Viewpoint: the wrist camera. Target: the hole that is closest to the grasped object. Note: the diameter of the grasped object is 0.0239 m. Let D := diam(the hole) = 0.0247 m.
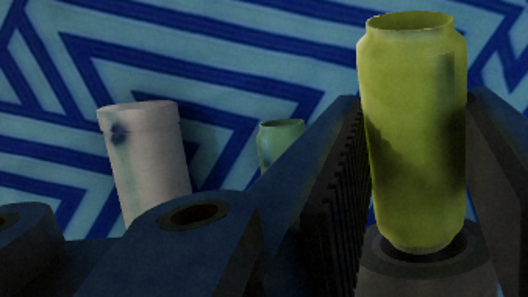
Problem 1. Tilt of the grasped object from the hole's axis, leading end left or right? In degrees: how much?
right, 1 degree

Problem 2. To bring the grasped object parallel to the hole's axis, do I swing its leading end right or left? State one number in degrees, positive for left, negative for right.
1

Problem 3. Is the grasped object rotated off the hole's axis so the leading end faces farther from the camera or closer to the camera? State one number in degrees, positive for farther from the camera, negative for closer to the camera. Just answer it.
15

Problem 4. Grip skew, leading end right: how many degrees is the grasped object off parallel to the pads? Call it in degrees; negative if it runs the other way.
0

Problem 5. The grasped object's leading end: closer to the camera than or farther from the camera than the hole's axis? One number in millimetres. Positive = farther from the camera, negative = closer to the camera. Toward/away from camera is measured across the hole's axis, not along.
-2.5

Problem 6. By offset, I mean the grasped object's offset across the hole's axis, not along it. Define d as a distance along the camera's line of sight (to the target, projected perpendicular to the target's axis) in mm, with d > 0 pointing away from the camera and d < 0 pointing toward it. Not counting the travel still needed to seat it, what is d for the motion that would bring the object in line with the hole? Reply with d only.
2.5

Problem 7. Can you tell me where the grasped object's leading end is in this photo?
(421, 231)

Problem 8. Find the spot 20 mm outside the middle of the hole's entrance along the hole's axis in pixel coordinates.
(421, 173)

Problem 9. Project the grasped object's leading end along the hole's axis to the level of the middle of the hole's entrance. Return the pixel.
(421, 245)
